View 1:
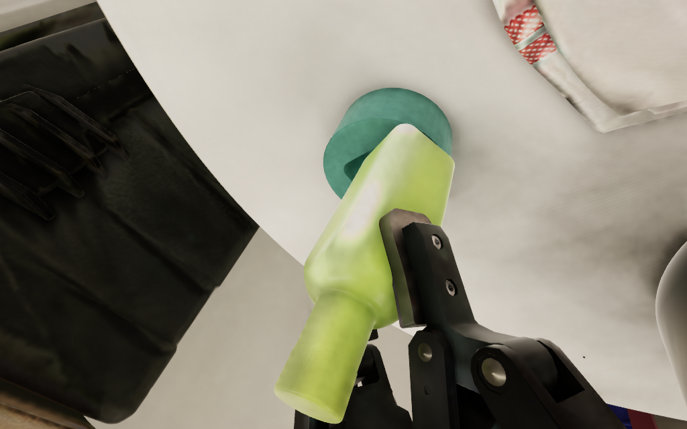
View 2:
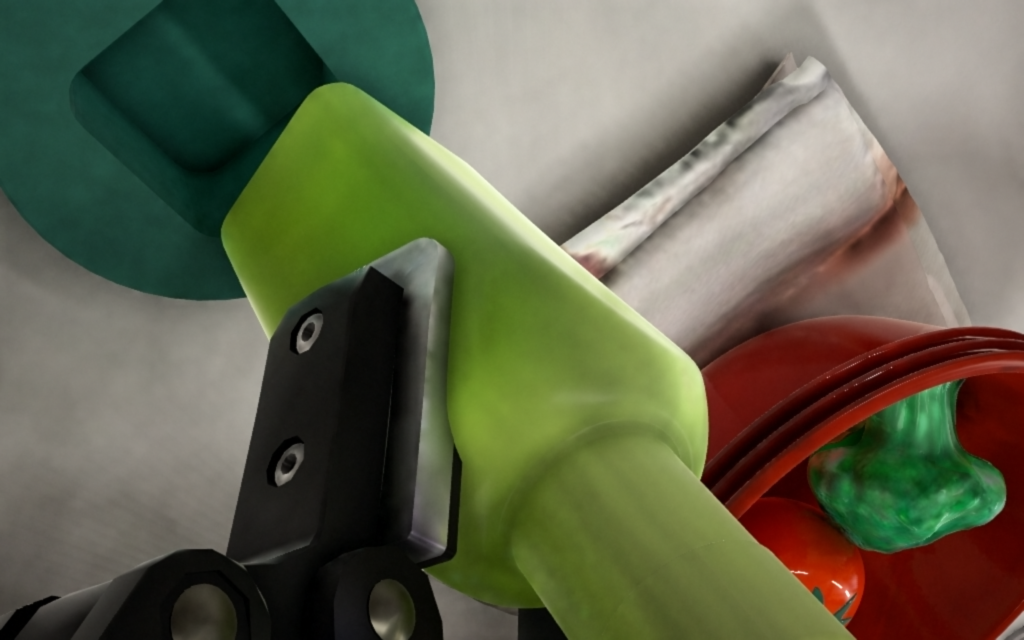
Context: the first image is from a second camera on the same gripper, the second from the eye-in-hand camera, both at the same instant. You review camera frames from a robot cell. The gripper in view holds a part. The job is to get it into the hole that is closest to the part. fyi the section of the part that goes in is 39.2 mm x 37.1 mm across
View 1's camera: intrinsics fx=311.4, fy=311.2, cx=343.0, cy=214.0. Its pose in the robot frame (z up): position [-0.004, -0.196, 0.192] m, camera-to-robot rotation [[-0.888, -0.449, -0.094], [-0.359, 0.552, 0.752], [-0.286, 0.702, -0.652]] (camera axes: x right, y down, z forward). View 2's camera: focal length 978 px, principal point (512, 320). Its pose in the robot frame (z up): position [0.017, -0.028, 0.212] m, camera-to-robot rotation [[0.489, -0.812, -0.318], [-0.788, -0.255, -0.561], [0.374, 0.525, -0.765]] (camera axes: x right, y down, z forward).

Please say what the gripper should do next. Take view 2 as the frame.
Swing the part's rear end 3 degrees to the left and 2 degrees further from the camera, pivoting on its leading end. Turn it 16 degrees clockwise, as seen from its rear end. Move the part 12.7 mm to the left and 21.8 mm nearer to the camera. Then slide it straight in.
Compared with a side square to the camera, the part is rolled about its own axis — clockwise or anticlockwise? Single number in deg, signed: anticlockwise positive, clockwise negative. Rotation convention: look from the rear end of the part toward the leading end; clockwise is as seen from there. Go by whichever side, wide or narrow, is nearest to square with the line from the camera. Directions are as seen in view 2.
+20
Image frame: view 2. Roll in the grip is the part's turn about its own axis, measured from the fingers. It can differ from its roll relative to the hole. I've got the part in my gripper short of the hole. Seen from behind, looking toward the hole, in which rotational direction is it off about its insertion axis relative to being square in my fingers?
Counter-clockwise
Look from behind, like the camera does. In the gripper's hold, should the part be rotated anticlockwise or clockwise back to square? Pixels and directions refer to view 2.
It should be rotated clockwise by 4 degrees.
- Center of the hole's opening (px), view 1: (382, 176)
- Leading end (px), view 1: (406, 164)
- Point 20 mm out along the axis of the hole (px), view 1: (375, 198)
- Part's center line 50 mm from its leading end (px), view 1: (381, 230)
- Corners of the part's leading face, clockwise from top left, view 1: (404, 116), (461, 164), (408, 203), (359, 164)
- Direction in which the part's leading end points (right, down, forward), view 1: [0.35, -0.66, 0.66]
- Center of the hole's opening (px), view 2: (224, 111)
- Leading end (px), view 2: (355, 210)
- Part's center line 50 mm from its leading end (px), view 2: (459, 346)
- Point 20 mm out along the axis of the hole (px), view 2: (243, 157)
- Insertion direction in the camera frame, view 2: [-0.37, -0.52, 0.76]
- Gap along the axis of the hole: 12.1 mm
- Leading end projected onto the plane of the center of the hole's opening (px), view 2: (339, 182)
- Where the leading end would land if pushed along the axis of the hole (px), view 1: (410, 151)
